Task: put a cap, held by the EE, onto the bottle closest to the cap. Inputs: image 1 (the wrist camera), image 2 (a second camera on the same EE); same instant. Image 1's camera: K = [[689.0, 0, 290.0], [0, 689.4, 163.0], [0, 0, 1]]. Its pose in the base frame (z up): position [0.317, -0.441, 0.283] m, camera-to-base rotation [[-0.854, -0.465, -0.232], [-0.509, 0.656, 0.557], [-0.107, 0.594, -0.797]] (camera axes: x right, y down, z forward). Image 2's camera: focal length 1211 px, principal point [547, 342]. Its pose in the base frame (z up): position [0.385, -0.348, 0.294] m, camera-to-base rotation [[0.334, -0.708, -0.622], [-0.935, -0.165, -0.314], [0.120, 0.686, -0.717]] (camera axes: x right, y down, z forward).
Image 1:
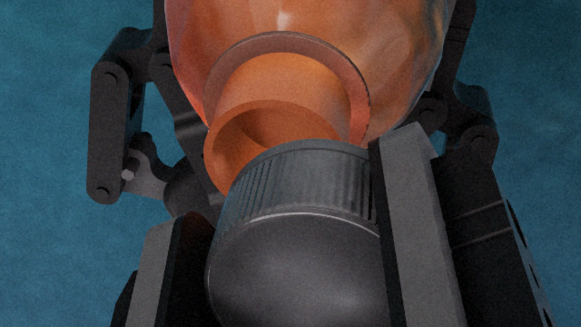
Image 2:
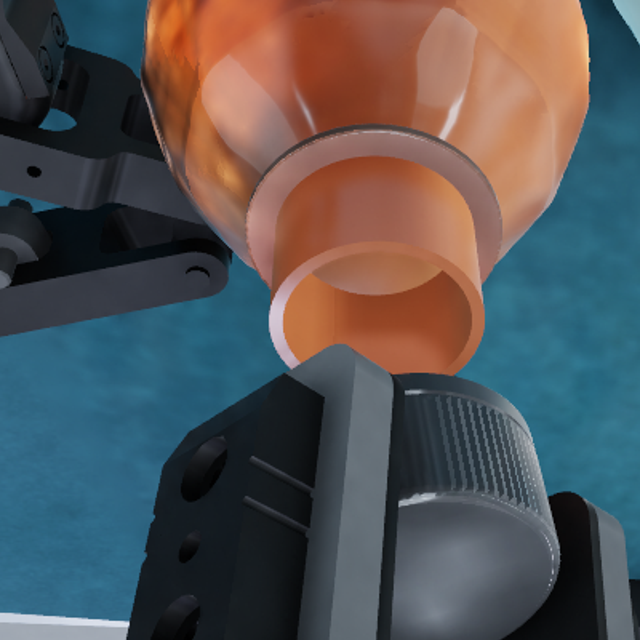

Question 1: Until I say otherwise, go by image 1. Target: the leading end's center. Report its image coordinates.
[320, 221]
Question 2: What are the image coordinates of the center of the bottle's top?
[274, 161]
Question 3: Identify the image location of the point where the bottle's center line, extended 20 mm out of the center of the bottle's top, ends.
[258, 241]
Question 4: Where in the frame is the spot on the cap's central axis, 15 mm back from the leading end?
[312, 287]
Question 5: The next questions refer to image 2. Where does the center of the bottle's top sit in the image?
[378, 325]
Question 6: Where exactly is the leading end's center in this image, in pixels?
[403, 467]
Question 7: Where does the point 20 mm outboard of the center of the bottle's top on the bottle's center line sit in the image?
[382, 453]
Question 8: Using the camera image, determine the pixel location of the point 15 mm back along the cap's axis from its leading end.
[419, 573]
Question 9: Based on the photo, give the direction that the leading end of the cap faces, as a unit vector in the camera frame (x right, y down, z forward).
[-0.20, -0.66, 0.72]
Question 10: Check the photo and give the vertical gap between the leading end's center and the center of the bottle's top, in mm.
15 mm
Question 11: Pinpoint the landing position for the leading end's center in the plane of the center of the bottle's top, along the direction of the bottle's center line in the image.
[399, 376]
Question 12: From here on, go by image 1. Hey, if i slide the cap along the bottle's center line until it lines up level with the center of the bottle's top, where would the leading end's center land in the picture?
[326, 165]
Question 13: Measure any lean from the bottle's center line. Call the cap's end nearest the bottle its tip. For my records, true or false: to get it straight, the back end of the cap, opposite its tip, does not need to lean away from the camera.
False
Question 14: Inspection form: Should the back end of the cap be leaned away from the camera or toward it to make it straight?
The back end should be leaned 4.7° away from the camera.
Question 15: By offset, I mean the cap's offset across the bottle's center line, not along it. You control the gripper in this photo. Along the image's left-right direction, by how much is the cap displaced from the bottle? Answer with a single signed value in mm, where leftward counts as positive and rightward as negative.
-9 mm
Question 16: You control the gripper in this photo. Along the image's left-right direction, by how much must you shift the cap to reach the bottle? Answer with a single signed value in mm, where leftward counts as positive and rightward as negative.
+9 mm
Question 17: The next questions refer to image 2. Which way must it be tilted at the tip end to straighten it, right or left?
right
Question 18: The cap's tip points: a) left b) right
a
